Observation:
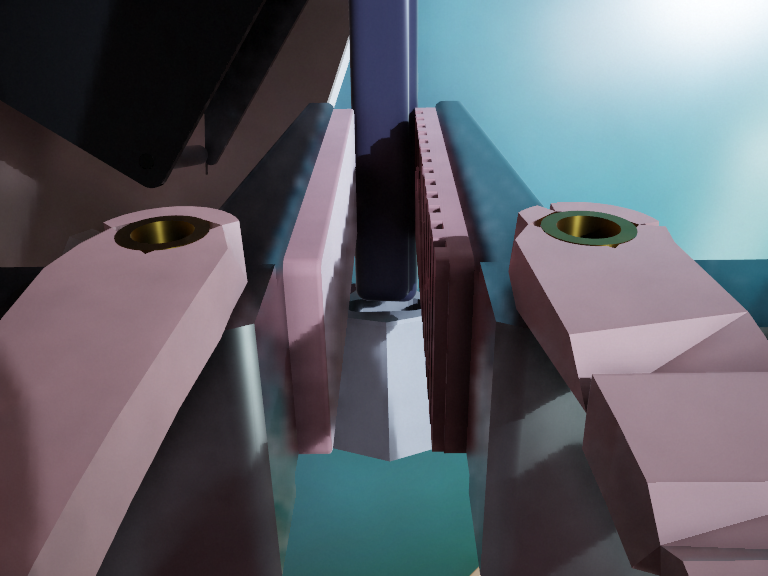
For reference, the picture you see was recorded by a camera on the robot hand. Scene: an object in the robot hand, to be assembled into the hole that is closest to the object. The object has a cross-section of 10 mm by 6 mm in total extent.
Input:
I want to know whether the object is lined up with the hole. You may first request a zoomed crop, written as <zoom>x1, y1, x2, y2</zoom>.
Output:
<zoom>260, 70, 530, 340</zoom>
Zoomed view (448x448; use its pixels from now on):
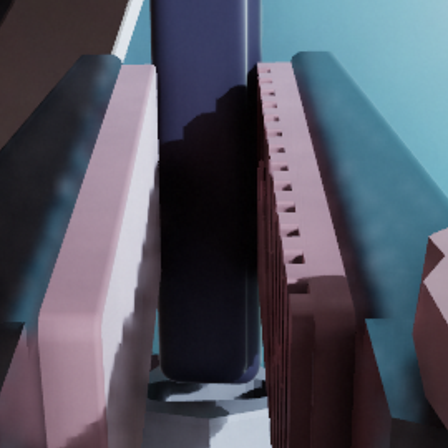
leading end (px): (211, 379)
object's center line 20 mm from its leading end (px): (208, 177)
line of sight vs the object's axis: 72°
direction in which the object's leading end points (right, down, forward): [0.01, 0.96, 0.29]
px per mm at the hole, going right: 9.9
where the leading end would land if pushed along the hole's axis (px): (211, 394)
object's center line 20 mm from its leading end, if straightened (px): (206, 175)
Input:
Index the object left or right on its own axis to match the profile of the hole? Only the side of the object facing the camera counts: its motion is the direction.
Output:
right
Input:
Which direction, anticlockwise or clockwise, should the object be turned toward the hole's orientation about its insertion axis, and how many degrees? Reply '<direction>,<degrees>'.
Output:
anticlockwise,8
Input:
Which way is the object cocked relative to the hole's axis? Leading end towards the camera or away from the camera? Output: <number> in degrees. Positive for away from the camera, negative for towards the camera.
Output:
5
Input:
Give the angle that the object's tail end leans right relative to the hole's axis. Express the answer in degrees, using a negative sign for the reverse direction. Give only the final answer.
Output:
1
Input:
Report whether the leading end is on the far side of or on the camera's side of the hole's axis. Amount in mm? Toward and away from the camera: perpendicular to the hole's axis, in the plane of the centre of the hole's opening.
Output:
camera's side, 2.3 mm
